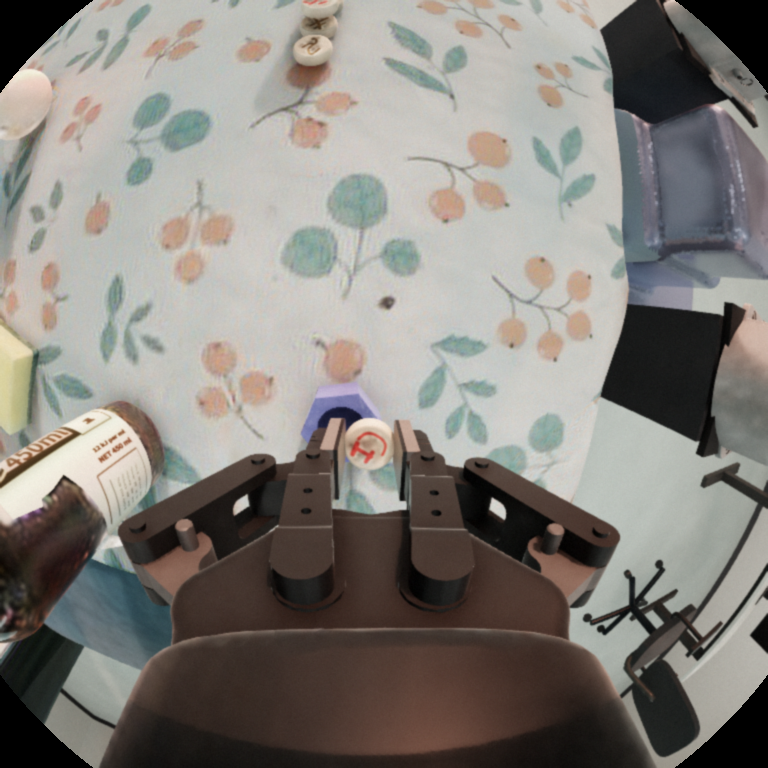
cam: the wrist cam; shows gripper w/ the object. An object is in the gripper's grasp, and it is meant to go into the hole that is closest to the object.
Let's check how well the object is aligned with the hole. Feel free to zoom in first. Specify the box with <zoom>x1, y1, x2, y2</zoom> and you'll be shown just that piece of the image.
<zoom>270, 340, 460, 530</zoom>
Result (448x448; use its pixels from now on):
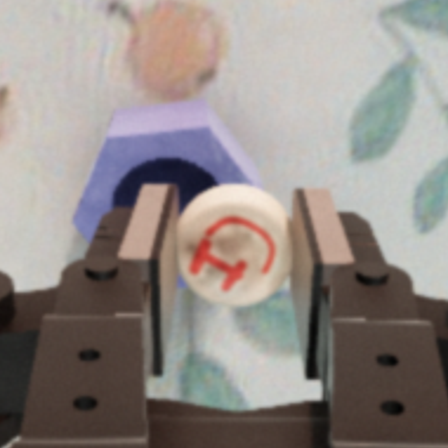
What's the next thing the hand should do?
Swing the object's tail end 4.6 degrees to the right, pivoting on its leading end. Shift the object 13.7 mm to the left and 0.8 mm toward the viewer. Then slide it straight in.
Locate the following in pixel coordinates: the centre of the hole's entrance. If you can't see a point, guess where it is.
(168, 213)
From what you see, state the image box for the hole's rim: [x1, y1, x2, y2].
[110, 158, 226, 265]
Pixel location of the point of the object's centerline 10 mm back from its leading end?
(234, 256)
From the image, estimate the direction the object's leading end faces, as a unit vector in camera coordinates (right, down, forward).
[-0.03, -0.24, 0.97]
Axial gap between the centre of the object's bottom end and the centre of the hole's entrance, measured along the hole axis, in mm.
12.5 mm
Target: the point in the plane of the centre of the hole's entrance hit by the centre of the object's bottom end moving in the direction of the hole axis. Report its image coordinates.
(231, 212)
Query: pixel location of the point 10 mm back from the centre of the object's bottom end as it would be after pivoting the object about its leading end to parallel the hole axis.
(238, 256)
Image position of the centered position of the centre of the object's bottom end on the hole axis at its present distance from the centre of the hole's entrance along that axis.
(167, 236)
